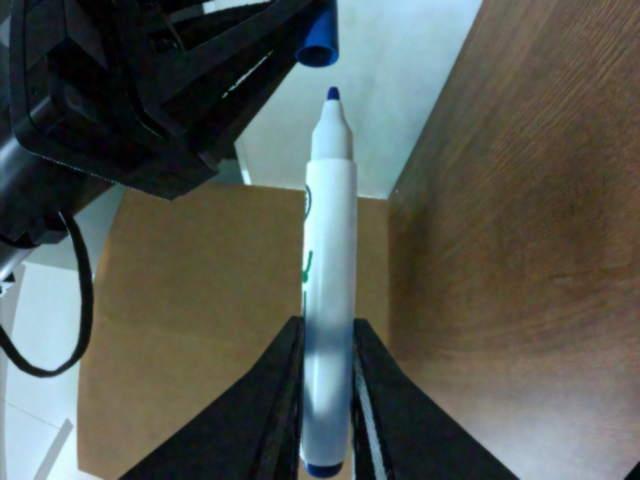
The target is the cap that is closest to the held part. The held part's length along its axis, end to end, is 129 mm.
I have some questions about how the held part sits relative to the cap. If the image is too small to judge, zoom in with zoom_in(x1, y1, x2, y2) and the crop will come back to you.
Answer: zoom_in(260, 10, 410, 160)
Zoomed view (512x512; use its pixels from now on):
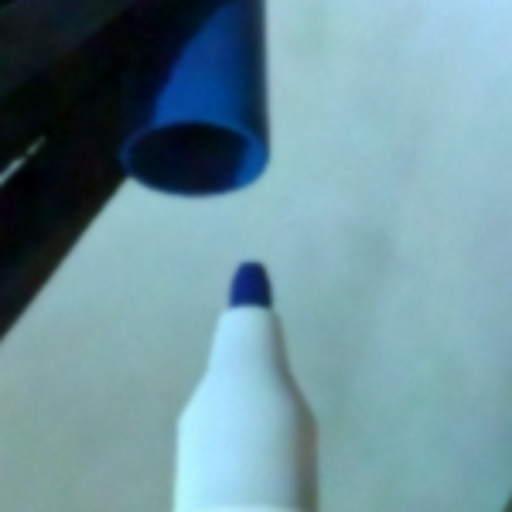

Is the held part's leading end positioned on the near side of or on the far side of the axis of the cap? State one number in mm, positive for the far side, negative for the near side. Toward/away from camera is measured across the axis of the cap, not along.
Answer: -2

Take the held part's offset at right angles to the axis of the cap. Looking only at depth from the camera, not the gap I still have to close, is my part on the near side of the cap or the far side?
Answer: It's on the near side.

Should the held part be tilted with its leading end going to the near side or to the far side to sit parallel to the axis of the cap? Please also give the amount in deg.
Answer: Near side, 1°
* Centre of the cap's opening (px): (194, 159)
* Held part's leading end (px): (251, 262)
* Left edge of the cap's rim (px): (128, 159)
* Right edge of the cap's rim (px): (260, 160)
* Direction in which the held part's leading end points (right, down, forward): [0.03, -1.00, 0.05]
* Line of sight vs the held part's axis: 60°
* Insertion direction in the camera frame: [0.02, -1.00, 0.04]
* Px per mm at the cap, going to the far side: 5.2
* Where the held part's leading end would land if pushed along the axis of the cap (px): (251, 151)
